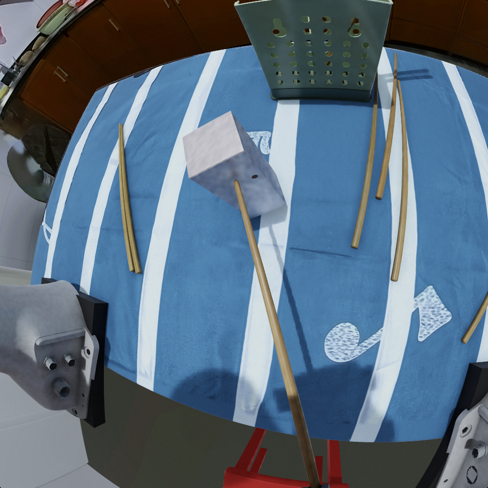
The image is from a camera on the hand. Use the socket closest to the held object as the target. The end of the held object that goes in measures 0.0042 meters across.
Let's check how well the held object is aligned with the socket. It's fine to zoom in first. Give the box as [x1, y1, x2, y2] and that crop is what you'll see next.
[190, 140, 290, 240]
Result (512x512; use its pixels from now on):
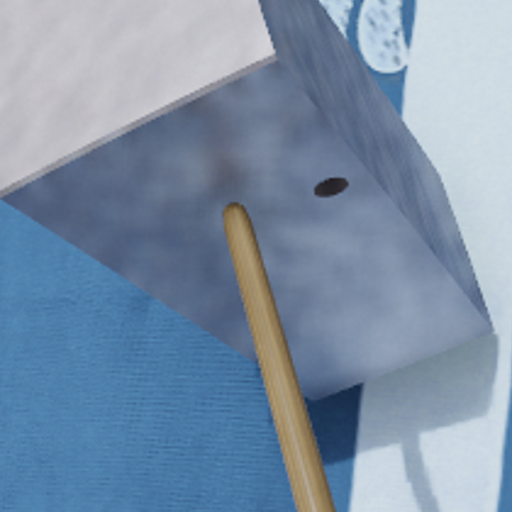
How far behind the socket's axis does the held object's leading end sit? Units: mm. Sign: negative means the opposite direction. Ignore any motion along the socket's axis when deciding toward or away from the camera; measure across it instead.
-5.6
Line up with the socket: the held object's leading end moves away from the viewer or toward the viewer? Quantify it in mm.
away, 5.6 mm
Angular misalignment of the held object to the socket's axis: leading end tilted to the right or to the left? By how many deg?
0°
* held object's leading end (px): (232, 206)
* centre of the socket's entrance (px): (331, 187)
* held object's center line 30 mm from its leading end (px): (286, 402)
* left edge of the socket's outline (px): (313, 192)
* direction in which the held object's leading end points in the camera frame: [-0.24, -0.93, 0.27]
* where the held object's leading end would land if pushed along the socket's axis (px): (229, 195)
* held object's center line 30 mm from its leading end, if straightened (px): (286, 404)
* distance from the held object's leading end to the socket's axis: 14.9 mm
